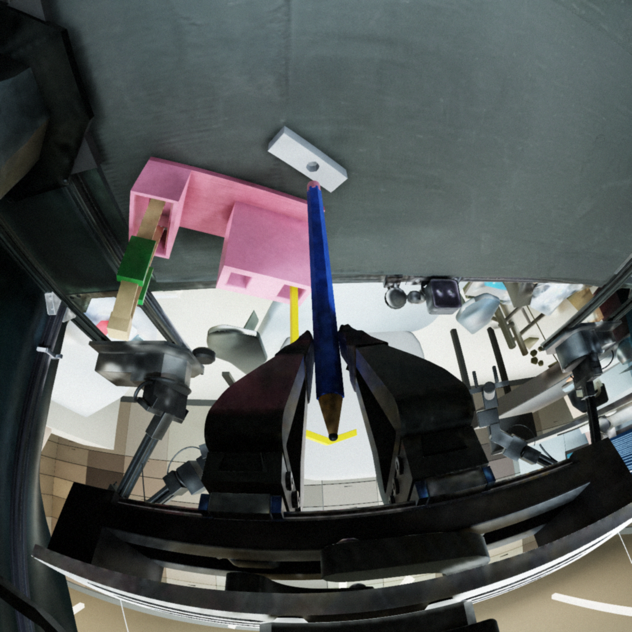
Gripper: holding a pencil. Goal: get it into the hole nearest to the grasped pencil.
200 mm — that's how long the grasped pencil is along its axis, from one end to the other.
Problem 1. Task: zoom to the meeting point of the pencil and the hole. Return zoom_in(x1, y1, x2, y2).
zoom_in(250, 120, 350, 220)
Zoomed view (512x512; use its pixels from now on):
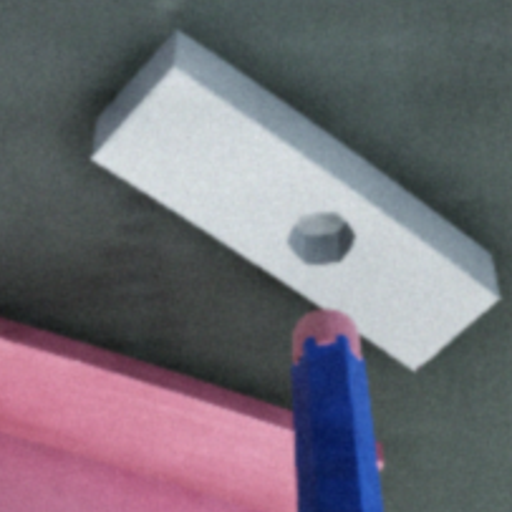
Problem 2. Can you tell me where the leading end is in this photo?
(325, 335)
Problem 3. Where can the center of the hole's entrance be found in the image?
(321, 238)
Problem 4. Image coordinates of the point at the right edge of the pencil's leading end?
(358, 333)
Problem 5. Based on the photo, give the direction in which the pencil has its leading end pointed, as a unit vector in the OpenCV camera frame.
[-0.04, -0.76, 0.65]
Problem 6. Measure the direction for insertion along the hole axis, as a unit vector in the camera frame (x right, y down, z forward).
[-0.05, -0.86, 0.52]
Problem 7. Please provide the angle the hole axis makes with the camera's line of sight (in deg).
32°
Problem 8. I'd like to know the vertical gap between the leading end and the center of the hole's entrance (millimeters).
33.6 mm
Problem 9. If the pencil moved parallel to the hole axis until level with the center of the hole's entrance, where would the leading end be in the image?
(317, 226)
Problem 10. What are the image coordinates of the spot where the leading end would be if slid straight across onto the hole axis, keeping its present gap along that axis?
(329, 348)
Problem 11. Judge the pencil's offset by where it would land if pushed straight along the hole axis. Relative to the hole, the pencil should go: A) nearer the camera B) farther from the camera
B
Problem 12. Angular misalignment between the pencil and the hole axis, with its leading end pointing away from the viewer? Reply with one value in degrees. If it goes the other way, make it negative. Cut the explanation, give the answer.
+10
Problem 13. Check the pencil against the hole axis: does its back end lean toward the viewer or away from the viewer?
toward
